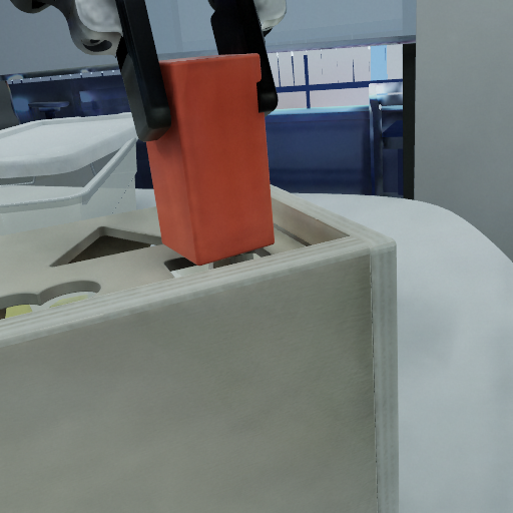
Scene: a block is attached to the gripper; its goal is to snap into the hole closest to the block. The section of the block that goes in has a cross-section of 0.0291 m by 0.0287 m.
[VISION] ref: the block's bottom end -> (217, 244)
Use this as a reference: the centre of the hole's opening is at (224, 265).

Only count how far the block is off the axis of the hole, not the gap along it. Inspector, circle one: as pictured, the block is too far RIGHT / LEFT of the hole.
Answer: Left
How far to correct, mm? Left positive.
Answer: -2 mm
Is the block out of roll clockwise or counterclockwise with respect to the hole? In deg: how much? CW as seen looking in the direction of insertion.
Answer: 9 degrees counterclockwise
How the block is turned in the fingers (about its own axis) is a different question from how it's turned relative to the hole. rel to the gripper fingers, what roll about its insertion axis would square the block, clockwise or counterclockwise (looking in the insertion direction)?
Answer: clockwise
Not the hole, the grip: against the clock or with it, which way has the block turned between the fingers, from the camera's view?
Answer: against
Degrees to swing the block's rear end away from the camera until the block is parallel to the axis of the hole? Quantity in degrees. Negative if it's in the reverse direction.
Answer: 0
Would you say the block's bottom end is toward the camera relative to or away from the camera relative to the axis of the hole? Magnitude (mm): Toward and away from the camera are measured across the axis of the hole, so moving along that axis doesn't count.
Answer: 4 mm away
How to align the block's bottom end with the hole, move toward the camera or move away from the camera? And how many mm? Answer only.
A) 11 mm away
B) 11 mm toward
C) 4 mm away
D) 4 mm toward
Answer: D
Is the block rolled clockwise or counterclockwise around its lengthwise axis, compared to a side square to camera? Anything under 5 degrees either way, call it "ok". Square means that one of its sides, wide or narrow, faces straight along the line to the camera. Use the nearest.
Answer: counterclockwise
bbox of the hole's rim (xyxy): [162, 241, 294, 296]
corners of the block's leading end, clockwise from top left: (161, 244), (232, 225), (276, 244), (198, 267)
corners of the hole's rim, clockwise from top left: (162, 261), (252, 241), (294, 270), (190, 296)
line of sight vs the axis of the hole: 69 degrees
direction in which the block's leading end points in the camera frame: [0.08, 0.93, 0.36]
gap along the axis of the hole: 6 mm
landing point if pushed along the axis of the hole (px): (219, 262)
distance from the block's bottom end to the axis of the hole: 4 mm
